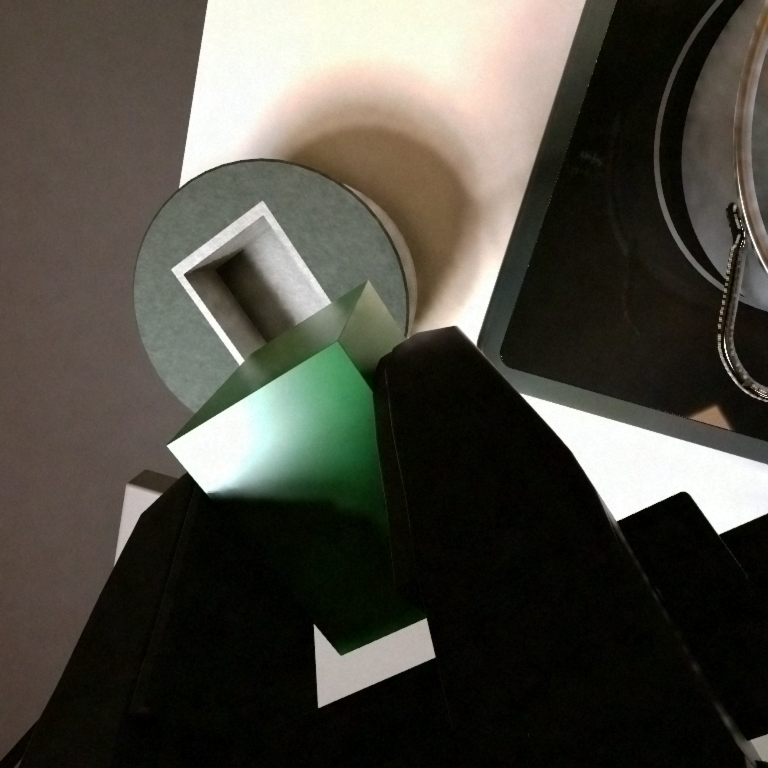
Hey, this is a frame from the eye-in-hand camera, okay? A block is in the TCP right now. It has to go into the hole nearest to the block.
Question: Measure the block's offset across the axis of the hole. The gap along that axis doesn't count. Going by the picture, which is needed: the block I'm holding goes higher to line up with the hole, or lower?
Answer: higher
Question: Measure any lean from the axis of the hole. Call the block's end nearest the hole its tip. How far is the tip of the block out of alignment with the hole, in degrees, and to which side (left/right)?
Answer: 2 degrees, left
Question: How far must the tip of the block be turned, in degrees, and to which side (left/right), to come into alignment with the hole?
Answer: 2 degrees, right
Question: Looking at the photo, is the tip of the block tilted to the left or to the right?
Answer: To the left.
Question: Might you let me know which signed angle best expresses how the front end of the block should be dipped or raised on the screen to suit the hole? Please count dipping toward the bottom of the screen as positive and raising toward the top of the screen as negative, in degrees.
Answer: +6°
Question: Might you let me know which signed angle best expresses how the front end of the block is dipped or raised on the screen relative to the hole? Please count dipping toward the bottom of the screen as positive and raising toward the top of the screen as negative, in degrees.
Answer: -6°
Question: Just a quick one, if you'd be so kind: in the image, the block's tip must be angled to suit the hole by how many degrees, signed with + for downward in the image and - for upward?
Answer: +6°
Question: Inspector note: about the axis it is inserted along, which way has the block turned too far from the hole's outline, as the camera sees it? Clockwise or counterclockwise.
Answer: clockwise
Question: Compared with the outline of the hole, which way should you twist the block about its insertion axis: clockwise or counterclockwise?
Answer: Twist it counterclockwise.
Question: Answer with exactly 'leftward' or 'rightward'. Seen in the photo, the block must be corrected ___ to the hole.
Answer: leftward
